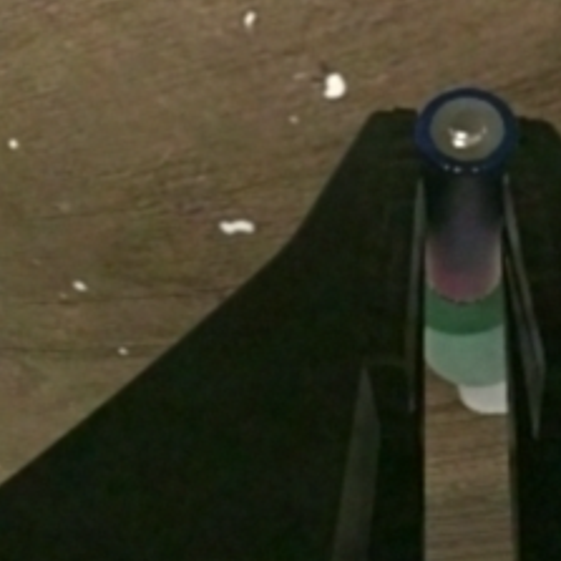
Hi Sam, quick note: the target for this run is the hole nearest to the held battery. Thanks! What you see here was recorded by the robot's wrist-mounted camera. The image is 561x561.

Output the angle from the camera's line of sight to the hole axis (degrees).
21.6 degrees
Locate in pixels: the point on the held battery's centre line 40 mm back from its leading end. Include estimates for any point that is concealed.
(467, 144)
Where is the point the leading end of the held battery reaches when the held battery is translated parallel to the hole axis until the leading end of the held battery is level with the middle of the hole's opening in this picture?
(473, 311)
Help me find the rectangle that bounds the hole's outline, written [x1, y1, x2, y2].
[427, 240, 499, 303]
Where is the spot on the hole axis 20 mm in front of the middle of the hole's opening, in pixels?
(452, 223)
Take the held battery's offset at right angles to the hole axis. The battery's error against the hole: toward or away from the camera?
Toward
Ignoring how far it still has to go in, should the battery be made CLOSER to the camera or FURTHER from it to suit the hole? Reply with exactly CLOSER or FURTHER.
FURTHER
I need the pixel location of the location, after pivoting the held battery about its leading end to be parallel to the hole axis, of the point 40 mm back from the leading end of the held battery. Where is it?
(432, 133)
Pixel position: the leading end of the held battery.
(463, 270)
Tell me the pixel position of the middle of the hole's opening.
(463, 271)
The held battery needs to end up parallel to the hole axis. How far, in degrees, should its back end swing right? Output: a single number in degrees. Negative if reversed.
-4.6
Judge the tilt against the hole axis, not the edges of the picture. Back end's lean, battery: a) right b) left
a
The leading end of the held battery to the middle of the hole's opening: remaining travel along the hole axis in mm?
19.2 mm
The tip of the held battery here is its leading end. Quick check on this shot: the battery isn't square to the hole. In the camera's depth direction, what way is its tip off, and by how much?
Away from the camera, 3.0°
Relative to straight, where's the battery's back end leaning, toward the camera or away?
It's leaning toward the camera.
